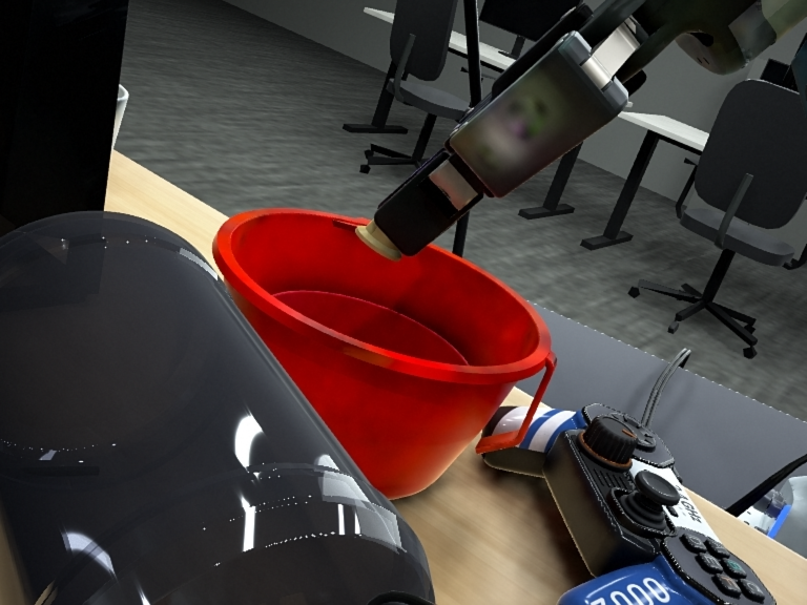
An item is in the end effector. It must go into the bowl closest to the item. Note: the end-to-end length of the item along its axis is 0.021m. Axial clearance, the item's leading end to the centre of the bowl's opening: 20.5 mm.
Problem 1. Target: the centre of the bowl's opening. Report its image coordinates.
(388, 281)

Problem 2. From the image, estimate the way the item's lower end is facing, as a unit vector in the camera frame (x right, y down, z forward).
[-0.56, 0.78, 0.26]

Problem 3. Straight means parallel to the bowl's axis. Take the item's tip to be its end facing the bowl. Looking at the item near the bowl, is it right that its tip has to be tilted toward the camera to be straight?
No

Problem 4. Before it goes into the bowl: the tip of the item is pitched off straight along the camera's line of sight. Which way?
Toward the lens

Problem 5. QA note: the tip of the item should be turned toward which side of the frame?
Right

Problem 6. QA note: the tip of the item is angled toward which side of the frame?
Left

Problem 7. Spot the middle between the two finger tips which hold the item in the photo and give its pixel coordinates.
(394, 233)

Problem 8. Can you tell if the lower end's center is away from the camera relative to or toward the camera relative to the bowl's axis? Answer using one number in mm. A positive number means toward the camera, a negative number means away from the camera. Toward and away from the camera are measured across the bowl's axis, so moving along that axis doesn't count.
21.8

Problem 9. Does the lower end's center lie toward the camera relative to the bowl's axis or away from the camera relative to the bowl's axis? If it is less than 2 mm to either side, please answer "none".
toward

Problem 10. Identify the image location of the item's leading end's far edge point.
(379, 239)

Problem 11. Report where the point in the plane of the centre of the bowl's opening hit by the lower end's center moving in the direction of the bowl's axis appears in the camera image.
(361, 291)

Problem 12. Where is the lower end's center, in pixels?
(377, 245)
